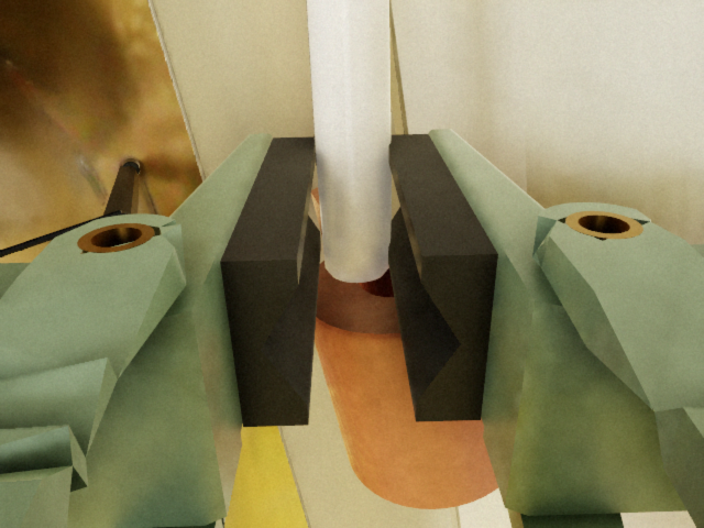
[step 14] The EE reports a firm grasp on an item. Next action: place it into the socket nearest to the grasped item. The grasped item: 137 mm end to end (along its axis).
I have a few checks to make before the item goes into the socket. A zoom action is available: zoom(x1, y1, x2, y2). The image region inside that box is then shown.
zoom(150, 0, 530, 380)
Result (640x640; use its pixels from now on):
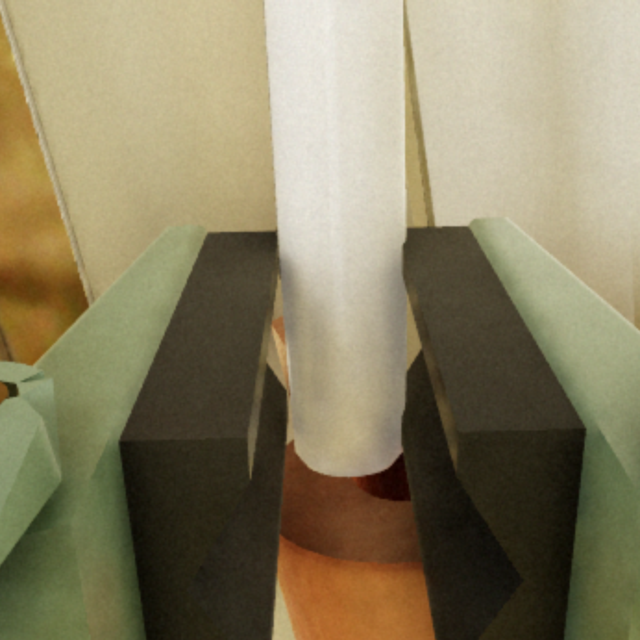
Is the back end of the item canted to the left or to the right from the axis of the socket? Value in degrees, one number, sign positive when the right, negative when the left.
9.8
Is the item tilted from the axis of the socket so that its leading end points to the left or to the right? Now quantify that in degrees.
9.8° left
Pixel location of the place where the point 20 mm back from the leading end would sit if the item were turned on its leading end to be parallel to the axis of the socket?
[311, 288]
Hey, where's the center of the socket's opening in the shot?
[428, 458]
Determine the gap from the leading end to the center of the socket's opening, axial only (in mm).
2
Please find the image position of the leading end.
[350, 458]
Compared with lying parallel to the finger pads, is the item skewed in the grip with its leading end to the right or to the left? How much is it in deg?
1.0° right
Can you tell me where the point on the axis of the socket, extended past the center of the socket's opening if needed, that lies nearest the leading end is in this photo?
[425, 443]
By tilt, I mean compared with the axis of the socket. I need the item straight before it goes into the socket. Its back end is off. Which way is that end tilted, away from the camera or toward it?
Away from the camera.
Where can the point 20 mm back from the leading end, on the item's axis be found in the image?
[343, 279]
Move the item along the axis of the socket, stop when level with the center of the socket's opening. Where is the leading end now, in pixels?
[354, 473]
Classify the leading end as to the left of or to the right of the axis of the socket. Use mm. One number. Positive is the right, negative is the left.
-8
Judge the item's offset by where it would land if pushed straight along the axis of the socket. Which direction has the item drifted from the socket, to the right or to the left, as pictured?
It has drifted to the left.
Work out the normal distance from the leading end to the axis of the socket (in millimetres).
8
